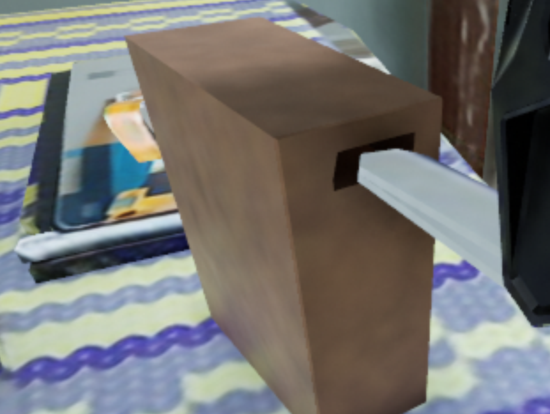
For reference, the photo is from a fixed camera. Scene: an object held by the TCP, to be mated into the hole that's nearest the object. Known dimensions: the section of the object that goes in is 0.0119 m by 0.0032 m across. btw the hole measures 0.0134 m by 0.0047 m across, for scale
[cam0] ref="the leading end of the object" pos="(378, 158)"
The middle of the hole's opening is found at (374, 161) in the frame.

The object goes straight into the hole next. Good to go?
Not yet. Roll the object 5 deg anticlockwise, as seen from its rear end. Then push it straight in.
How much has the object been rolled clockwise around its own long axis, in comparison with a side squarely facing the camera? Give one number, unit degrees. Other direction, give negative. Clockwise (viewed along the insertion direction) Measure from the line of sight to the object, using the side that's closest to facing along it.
-30
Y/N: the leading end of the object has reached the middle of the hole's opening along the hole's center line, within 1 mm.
yes
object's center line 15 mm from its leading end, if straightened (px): (448, 200)
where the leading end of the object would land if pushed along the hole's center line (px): (377, 158)
